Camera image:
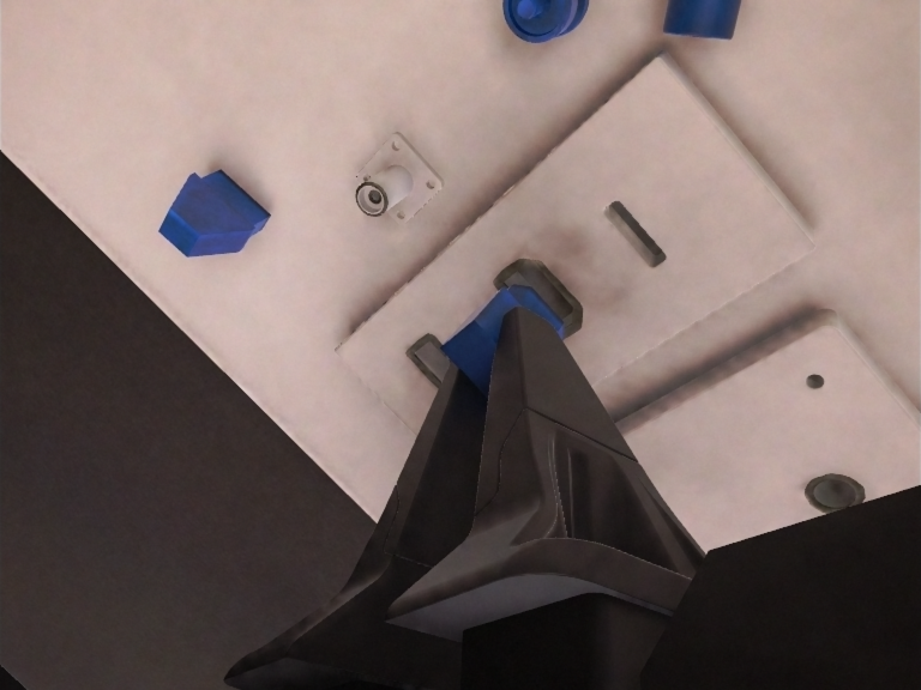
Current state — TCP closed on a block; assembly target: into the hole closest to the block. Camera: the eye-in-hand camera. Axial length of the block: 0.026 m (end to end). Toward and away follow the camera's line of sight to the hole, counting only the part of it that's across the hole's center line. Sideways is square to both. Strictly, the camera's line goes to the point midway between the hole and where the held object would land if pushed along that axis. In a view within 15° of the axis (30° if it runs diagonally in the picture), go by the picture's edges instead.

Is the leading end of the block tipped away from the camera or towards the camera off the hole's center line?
Towards
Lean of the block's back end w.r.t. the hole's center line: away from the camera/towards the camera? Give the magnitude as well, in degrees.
Away, 3.9 degrees
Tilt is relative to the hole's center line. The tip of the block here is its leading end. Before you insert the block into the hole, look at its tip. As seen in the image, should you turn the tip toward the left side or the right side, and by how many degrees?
The left side, 4.0 degrees
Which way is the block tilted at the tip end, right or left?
Right
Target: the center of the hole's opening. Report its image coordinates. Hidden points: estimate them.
(542, 299)
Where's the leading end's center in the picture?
(535, 314)
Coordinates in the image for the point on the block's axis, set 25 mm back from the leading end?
(491, 370)
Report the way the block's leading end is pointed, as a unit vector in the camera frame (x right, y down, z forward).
[0.44, -0.49, 0.75]
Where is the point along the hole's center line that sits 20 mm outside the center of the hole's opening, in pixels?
(518, 338)
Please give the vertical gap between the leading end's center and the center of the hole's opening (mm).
8 mm
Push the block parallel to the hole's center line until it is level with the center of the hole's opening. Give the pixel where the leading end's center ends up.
(544, 299)
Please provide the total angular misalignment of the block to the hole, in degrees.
5.6 degrees
